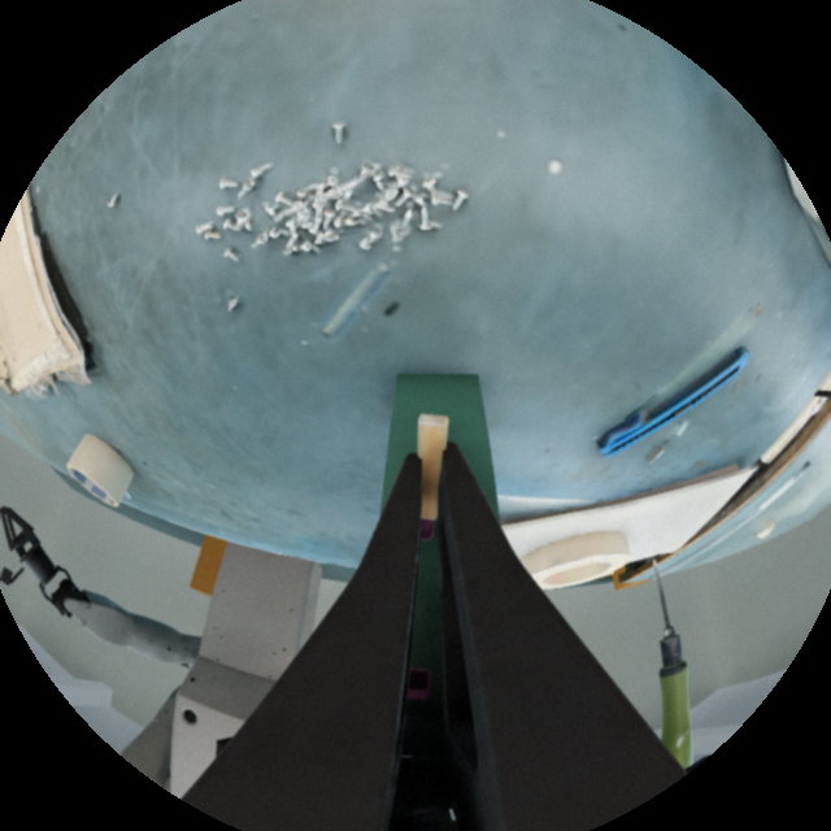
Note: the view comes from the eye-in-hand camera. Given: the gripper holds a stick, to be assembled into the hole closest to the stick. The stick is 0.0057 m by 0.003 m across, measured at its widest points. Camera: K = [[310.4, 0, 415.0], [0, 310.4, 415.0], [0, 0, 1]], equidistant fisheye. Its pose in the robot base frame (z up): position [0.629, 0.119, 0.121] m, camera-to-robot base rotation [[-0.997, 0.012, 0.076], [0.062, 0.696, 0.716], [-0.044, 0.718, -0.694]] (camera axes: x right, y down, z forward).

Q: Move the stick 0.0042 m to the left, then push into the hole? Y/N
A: No. Twist the stick 6° anticlockwise, as seen from its tail end. Then make that move, and push it straight in.
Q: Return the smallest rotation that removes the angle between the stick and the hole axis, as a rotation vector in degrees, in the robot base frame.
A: [2, 0, 1]
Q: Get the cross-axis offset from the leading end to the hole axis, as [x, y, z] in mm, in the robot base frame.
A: [4.2, -0.1, -0.3]
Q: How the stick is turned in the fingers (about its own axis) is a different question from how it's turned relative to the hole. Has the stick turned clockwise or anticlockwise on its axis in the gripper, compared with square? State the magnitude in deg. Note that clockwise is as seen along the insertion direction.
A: 6° clockwise
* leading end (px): (427, 515)
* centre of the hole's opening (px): (414, 525)
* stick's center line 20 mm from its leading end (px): (429, 483)
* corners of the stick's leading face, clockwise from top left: (418, 510), (437, 512), (436, 521), (417, 519)
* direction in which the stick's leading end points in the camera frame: [0.00, 0.67, 0.74]
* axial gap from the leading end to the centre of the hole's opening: 0.0086 m
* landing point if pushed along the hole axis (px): (427, 526)
